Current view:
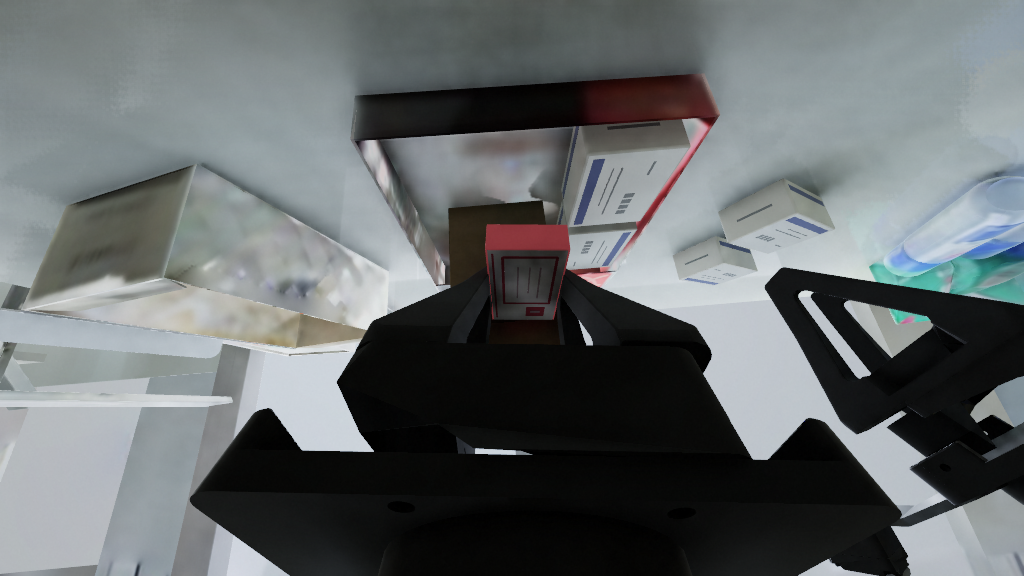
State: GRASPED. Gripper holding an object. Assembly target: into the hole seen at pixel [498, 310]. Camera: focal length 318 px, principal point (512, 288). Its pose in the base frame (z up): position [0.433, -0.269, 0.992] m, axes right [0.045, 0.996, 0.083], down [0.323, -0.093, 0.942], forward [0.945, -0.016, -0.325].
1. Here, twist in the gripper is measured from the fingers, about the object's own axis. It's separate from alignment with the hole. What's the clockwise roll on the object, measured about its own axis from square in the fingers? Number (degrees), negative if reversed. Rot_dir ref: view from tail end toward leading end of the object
-1
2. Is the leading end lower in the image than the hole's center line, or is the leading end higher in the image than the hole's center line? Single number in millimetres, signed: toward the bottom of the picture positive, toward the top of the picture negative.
0
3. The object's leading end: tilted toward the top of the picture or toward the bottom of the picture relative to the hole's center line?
down
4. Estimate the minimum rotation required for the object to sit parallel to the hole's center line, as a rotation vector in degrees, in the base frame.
[0, 14, 2]
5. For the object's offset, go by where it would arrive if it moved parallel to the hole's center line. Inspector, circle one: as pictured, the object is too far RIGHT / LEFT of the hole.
Right
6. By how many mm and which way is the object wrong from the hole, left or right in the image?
12 mm right
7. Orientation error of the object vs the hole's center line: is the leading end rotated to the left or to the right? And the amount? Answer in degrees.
left, 1°
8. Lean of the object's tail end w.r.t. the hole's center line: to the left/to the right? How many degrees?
right, 1°
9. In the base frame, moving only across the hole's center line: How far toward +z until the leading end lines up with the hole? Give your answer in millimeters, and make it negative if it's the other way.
-2
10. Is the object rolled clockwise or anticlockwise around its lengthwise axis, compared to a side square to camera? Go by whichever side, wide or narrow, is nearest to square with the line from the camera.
anticlockwise
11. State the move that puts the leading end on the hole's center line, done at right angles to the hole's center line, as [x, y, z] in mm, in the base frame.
[-0.3, -12.3, -1.5]
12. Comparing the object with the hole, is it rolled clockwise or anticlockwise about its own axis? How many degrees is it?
clockwise, 5°
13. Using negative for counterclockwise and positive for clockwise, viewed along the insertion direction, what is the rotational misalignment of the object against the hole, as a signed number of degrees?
+5°
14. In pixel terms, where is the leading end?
(522, 309)
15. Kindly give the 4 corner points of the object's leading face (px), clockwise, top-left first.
(493, 298), (552, 298), (553, 319), (492, 319)
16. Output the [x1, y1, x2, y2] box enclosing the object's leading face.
[492, 298, 553, 319]
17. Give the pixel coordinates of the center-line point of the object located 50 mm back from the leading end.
(527, 241)
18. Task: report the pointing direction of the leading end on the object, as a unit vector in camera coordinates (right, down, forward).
[0.00, 0.55, 0.84]
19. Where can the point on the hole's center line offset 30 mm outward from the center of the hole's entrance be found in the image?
(494, 292)
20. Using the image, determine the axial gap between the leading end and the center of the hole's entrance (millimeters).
4 mm
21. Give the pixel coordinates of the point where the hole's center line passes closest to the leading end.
(498, 308)
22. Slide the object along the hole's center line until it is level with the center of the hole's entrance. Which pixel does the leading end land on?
(522, 311)
